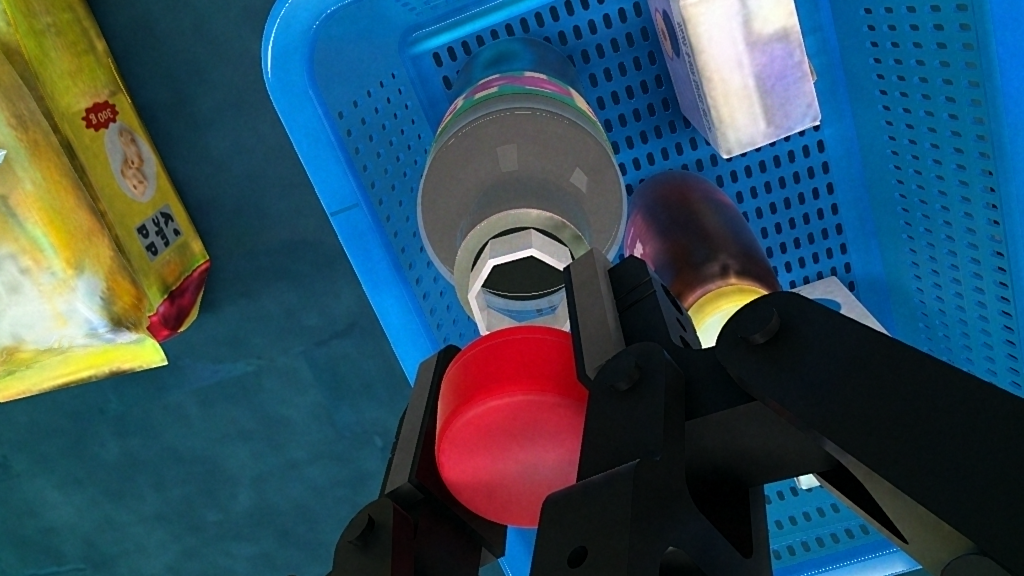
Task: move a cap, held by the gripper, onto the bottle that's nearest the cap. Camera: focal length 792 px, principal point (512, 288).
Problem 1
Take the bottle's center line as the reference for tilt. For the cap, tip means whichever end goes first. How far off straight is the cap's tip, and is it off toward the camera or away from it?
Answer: 6°, toward the camera
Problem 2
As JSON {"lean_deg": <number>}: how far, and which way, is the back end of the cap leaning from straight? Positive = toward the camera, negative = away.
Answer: {"lean_deg": -6}
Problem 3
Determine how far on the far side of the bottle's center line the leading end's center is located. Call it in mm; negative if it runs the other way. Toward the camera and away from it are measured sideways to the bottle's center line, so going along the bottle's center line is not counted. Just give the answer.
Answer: -1.5
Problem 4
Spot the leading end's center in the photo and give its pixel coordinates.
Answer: (531, 400)
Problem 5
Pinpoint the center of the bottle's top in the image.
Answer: (525, 302)
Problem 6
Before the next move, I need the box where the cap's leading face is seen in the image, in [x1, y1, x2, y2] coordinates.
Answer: [440, 324, 621, 467]
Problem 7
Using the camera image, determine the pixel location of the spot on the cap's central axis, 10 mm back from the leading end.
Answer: (530, 440)
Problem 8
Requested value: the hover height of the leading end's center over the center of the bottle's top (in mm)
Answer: 42.4 mm
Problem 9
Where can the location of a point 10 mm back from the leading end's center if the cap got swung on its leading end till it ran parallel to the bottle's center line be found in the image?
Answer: (532, 434)
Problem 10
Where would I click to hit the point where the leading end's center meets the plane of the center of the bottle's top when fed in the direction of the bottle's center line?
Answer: (526, 295)
